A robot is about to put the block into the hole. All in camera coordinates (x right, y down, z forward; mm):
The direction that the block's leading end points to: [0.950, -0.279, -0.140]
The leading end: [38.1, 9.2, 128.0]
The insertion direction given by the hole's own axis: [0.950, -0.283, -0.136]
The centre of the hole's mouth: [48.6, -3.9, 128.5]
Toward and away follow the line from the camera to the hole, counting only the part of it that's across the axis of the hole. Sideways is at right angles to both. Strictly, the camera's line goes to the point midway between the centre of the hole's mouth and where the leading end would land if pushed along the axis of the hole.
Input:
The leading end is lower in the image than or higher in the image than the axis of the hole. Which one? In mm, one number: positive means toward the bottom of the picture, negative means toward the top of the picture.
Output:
+10

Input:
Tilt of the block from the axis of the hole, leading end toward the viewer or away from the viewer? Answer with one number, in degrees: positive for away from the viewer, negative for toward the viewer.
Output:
-0.2

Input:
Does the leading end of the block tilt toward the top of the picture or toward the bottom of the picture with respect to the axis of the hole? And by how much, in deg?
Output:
Down, 0.2°

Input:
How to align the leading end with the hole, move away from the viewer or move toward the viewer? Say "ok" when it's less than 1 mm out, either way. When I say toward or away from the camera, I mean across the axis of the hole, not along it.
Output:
Away
